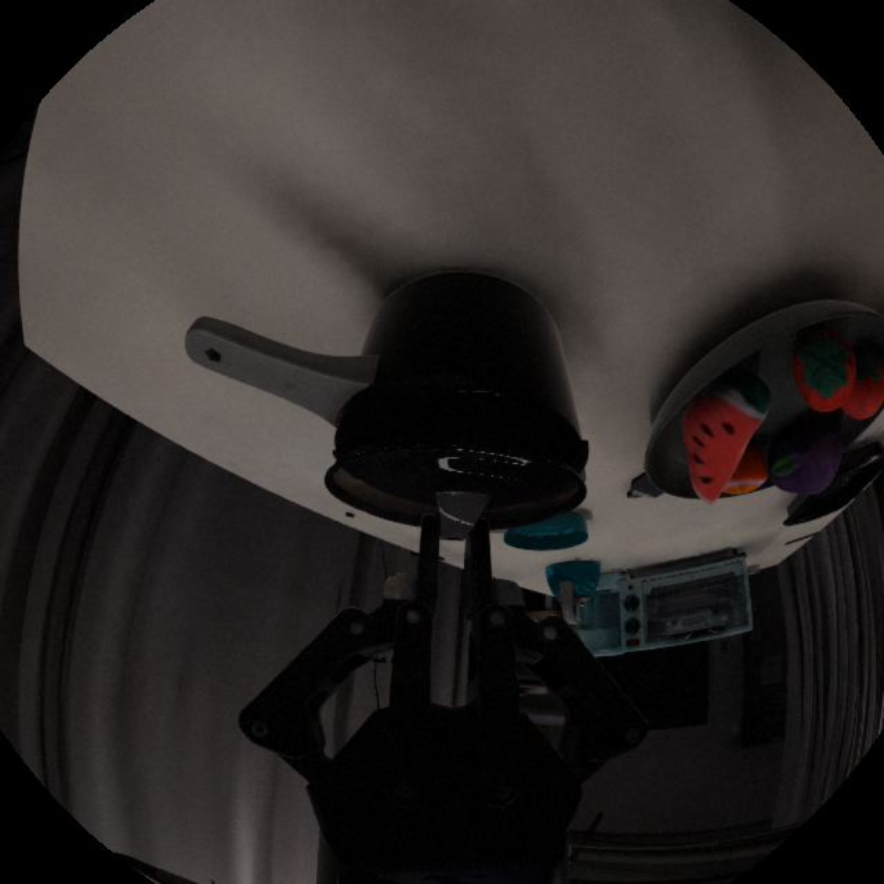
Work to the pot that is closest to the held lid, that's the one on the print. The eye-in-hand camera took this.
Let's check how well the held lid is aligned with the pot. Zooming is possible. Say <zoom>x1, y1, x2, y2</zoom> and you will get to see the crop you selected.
<zoom>220, 210, 640, 630</zoom>
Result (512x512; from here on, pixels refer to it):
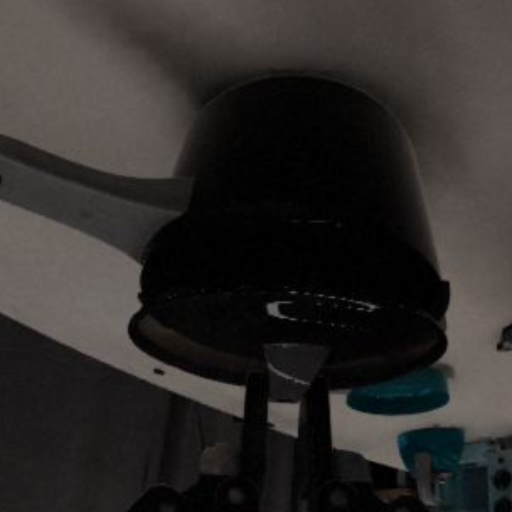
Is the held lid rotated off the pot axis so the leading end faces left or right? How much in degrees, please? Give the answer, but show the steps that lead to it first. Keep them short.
Leading end at (287, 342)
20 mm back along its center line: (284, 397)
If it were straight, that would be at (284, 396)
The difference has a component of 0.5 px right
At about 2.91 px/mm, that's 0.5 / 2.91 = 0.2 mm
Its back end leans asin(0.2 / 20) = 1° that way, so its leading end points left
=> 1 degree left
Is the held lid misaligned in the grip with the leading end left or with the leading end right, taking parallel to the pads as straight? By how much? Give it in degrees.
0 degrees
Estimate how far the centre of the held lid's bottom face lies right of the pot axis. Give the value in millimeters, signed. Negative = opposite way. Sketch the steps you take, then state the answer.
Leading end at (287, 342), pot at (290, 311)
Gap along the axis ≈ 12.8 mm
Pushed straight on, it lands at (289, 311)
Its miss has a component of 1.5 px left
Scale that way ≈ 2.68 px/mm
Offset = 1.5 / 2.68 = 0.6 mm
=> -0.6
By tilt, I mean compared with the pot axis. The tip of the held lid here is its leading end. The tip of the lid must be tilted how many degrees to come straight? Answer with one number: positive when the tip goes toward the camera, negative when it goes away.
-6°
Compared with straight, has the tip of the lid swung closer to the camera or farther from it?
closer
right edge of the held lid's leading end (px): (432, 347)
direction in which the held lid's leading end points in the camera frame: [0.06, -0.90, 0.42]
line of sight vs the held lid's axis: 73 degrees
